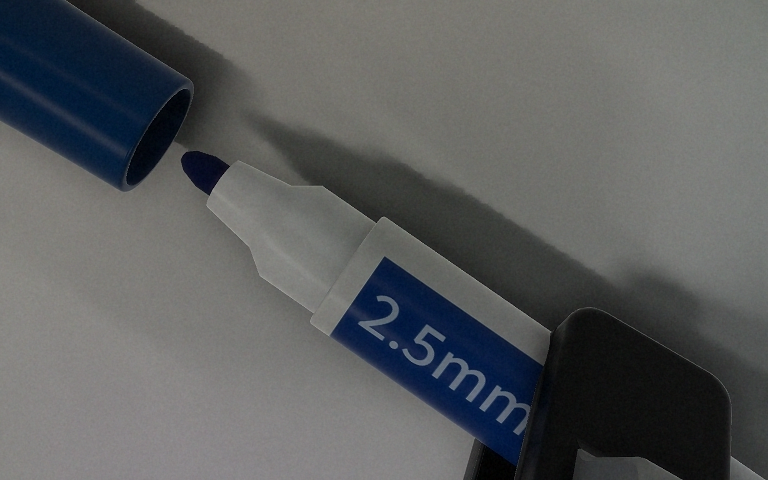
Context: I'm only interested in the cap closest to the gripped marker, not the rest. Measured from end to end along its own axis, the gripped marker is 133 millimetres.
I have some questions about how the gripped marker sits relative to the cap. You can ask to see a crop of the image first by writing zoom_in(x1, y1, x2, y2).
zoom_in(120, 40, 460, 380)
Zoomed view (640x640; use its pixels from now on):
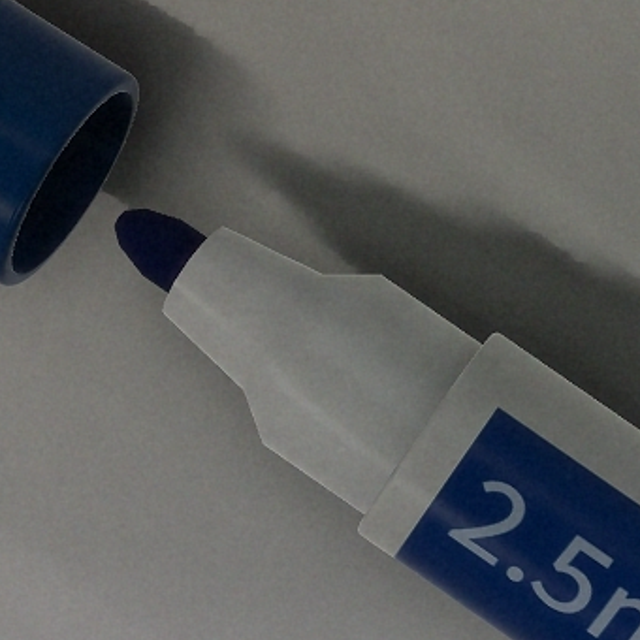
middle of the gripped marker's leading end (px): (118, 217)
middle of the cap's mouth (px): (73, 183)
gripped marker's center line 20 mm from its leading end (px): (374, 394)
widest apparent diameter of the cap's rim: 210 px
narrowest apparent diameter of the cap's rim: 50 px
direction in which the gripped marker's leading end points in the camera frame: [-0.82, -0.57, 0.02]
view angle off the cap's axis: 77 degrees
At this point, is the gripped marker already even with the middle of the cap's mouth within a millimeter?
no
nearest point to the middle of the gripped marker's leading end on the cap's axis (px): (128, 216)
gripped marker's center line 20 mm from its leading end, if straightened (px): (385, 379)
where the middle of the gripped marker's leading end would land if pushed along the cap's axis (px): (61, 183)
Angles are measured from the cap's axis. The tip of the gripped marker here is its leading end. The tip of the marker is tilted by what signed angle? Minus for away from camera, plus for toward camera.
-2°
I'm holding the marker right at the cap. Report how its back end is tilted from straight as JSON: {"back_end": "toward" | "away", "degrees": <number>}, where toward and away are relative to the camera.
{"back_end": "toward", "degrees": 2}
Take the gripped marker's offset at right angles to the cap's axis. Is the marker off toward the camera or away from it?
toward
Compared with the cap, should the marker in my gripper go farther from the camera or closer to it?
It should go farther from the camera.
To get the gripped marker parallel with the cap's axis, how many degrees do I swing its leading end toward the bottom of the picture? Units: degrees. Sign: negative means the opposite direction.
3
